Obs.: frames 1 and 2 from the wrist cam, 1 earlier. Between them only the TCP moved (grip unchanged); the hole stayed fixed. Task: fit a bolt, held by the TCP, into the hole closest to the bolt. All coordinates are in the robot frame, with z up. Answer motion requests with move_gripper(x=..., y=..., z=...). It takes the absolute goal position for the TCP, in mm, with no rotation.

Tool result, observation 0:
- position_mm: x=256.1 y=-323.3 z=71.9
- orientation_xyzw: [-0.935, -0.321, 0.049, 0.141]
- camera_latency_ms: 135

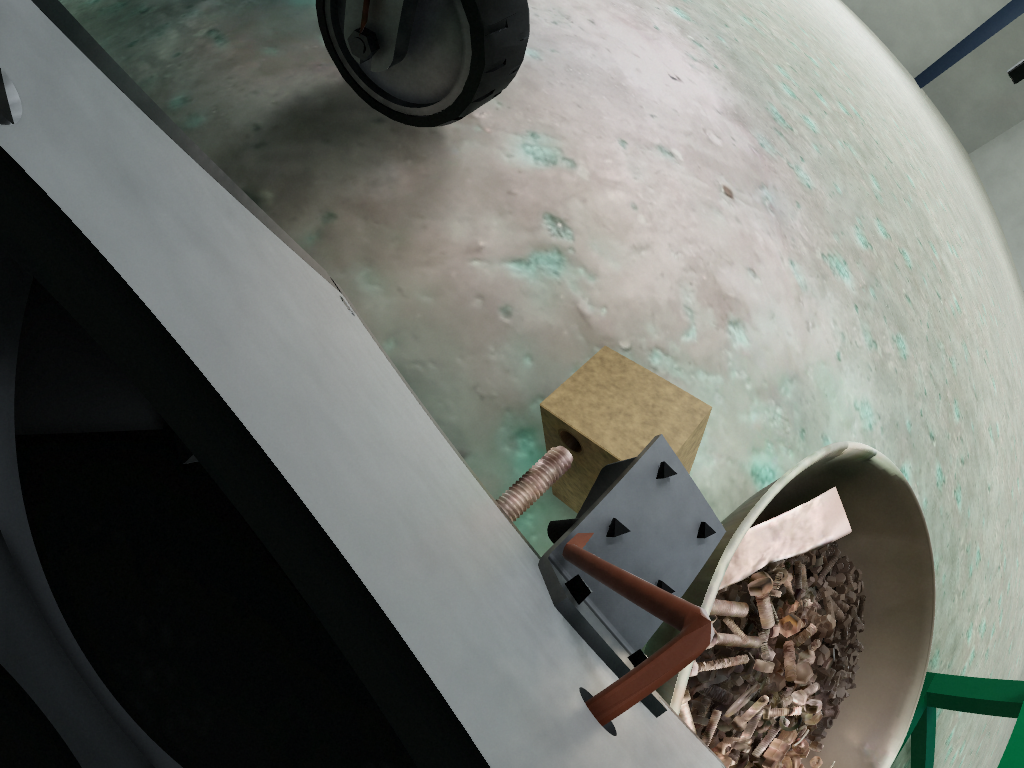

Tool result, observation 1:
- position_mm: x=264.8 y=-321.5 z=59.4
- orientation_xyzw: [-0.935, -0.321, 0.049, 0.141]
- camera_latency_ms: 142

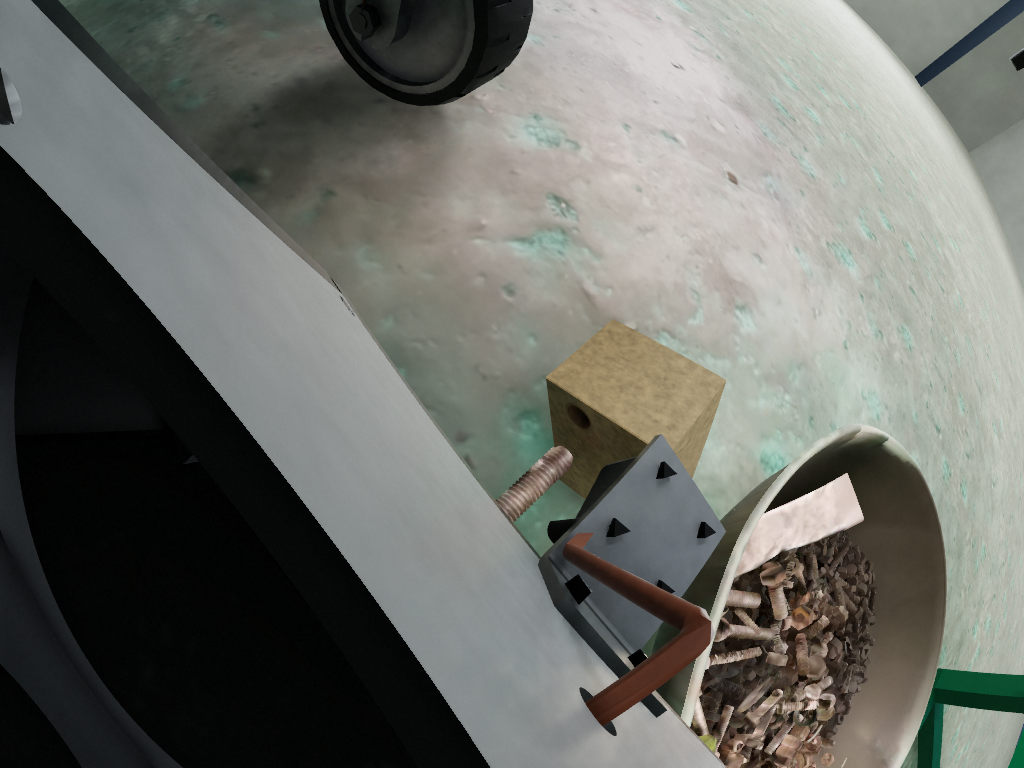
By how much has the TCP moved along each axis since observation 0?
x=8.7 y=1.8 z=-12.5
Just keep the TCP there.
move_gripper(x=264.8, y=-321.5, z=59.4)
